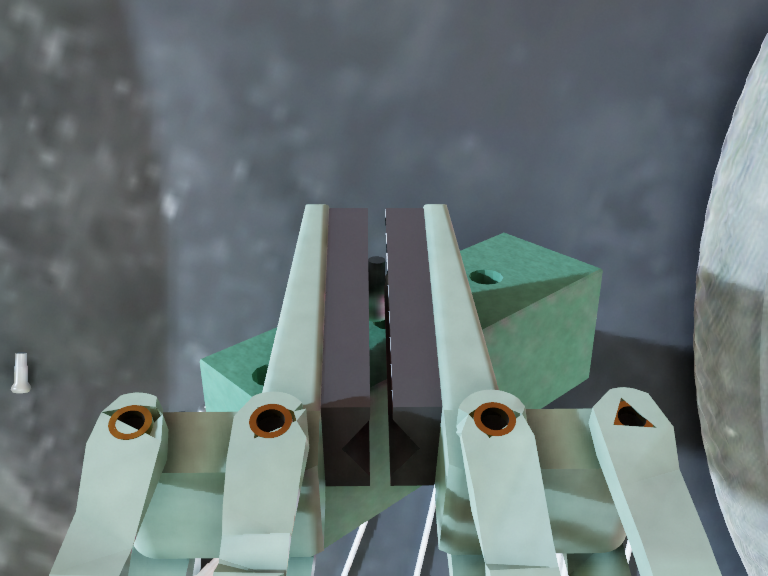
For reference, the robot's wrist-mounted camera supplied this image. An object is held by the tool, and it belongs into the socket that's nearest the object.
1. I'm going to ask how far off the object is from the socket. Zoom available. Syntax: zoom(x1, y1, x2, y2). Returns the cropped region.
zoom(300, 220, 460, 380)
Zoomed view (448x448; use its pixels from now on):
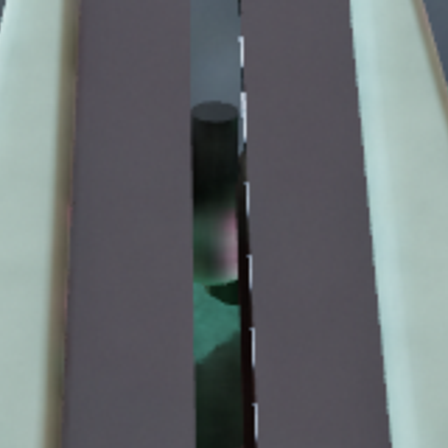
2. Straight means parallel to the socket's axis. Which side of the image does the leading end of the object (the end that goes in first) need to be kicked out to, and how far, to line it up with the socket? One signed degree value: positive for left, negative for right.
-2°
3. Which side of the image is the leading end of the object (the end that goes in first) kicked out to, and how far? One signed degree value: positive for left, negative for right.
2°
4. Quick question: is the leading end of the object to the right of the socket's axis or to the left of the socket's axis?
Left
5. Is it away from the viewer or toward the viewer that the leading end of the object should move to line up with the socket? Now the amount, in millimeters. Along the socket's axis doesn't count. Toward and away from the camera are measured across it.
Away, 5.1 mm
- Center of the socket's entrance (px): [254, 281]
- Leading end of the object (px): [210, 270]
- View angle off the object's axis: 60°
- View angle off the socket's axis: 61°
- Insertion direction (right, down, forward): [0.00, 0.89, 0.46]
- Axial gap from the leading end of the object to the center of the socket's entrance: 3.9 mm
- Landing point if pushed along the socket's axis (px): [211, 314]
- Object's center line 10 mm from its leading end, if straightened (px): [209, 153]
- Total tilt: 2°
